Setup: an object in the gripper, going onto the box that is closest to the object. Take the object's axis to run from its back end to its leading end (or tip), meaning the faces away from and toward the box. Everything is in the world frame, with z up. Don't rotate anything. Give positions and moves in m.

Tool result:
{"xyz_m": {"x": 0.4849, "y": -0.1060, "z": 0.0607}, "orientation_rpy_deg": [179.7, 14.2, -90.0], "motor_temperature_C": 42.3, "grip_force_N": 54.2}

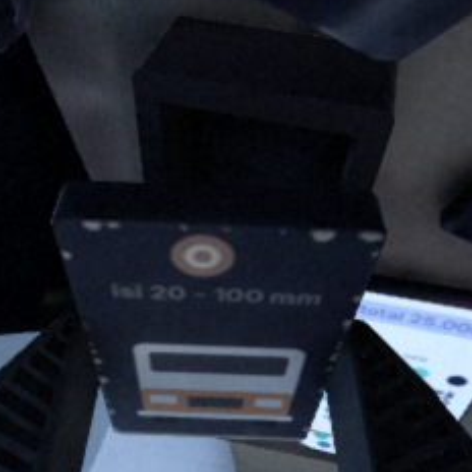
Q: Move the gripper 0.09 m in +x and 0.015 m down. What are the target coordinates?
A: {"x": 0.5749, "y": -0.1060, "z": 0.0457}
